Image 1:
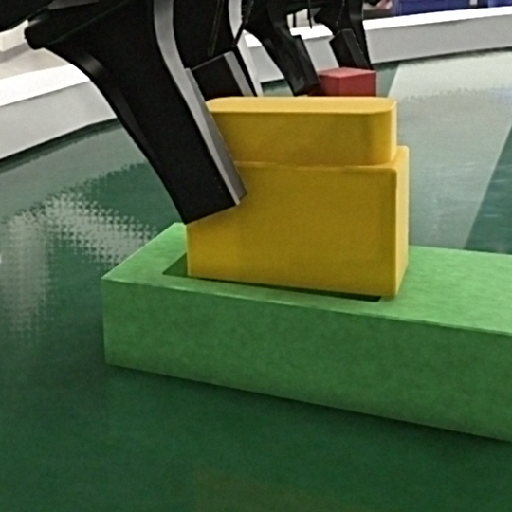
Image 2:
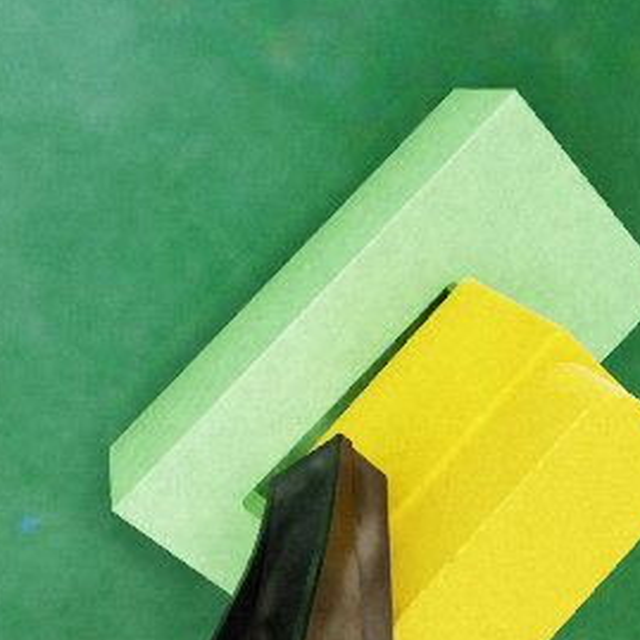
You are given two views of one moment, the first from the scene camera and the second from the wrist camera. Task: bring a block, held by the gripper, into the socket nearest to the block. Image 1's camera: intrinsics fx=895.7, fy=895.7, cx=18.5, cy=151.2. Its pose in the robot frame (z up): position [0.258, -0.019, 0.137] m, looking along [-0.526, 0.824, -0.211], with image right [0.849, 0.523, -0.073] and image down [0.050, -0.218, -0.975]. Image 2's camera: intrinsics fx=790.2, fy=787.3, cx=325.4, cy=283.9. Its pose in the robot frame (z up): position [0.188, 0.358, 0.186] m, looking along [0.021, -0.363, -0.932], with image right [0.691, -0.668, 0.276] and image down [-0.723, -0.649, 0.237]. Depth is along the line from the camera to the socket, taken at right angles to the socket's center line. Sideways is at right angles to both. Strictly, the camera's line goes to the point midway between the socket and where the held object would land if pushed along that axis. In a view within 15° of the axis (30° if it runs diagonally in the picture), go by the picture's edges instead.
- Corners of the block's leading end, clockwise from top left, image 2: (467, 274), (551, 357), (371, 558), (275, 488)
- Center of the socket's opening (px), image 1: (278, 268)
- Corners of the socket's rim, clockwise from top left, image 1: (160, 274), (198, 241), (399, 263), (378, 302)
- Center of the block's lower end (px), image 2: (417, 420)

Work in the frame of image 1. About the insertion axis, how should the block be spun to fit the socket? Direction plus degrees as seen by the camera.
CW 2°

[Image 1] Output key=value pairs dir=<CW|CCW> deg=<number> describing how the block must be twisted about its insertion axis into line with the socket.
dir=CW deg=2

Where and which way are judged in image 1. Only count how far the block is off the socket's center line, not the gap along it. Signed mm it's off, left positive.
-5.6 mm

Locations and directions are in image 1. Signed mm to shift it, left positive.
5.6 mm
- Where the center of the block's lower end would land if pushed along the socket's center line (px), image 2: (416, 420)
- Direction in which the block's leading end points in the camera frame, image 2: [-0.27, -0.25, 0.93]
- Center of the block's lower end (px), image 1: (296, 269)
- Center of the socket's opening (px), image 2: (398, 438)
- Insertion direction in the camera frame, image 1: [0.07, 0.97, 0.21]
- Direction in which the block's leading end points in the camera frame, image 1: [0.08, 0.97, 0.21]

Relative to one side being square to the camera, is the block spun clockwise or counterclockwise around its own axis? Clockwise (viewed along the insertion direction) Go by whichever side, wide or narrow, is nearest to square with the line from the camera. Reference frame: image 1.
Clockwise
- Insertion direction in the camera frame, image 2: [-0.28, -0.24, 0.93]
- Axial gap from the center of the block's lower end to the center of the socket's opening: 0.5 mm
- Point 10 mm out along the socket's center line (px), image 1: (278, 239)
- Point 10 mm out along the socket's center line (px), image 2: (415, 457)
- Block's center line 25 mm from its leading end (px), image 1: (295, 195)

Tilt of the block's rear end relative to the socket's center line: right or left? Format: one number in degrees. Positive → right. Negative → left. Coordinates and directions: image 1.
-1

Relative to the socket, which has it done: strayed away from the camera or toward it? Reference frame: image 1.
toward
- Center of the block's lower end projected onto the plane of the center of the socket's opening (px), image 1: (296, 271)
